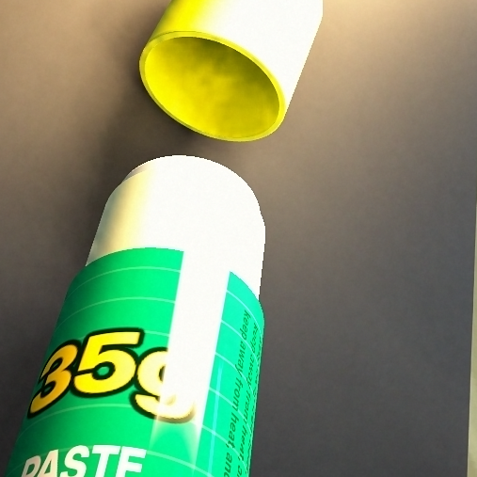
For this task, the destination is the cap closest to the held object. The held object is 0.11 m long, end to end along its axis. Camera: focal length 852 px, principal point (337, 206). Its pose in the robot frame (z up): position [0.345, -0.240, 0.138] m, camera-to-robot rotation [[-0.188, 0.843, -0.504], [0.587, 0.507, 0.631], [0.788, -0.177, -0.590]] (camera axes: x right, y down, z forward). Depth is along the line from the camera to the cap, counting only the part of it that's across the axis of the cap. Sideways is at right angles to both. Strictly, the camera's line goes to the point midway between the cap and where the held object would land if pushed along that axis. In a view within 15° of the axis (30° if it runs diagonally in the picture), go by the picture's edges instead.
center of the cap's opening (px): (211, 90)
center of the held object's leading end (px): (189, 210)
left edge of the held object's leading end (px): (118, 186)
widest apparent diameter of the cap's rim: 143 px
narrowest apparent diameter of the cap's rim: 87 px
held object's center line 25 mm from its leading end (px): (165, 320)
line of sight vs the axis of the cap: 51°
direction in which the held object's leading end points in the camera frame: [0.01, -0.66, 0.75]
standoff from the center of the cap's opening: 30.4 mm
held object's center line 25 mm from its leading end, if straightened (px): (133, 337)
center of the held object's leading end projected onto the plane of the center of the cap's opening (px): (244, 85)
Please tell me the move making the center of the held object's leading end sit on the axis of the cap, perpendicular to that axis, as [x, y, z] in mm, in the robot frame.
[-0.2, -1.5, -7.5]
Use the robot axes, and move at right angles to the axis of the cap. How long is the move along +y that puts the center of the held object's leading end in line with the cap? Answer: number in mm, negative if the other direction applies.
-1.5
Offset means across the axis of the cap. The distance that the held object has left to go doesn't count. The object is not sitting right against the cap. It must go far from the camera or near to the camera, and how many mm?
Far from the camera, by 5.5 mm.
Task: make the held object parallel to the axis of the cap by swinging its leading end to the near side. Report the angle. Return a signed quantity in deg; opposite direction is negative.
+18
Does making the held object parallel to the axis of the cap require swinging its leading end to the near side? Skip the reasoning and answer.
yes
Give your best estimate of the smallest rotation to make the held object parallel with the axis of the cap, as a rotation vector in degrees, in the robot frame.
[2, 19, 3]
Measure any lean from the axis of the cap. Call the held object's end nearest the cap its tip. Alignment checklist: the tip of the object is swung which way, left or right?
left
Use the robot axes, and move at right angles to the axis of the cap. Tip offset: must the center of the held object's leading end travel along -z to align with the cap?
yes
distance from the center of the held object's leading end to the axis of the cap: 7.6 mm
